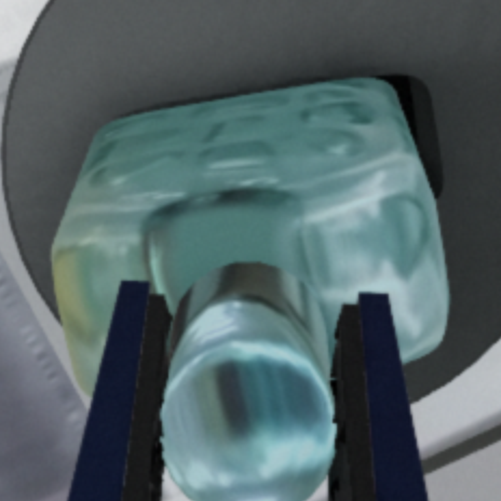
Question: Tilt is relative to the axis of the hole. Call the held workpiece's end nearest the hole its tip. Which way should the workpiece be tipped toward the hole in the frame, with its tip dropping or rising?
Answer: dropping

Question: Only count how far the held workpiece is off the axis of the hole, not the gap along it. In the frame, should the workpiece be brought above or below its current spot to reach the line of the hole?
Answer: Below

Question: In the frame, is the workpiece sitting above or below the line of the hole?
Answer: Above

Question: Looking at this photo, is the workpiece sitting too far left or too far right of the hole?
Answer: It's sitting too far left.

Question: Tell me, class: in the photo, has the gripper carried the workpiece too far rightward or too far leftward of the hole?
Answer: It has carried it too far leftward.

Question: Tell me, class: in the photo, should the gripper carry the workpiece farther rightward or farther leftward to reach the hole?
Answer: It should carry it farther rightward.
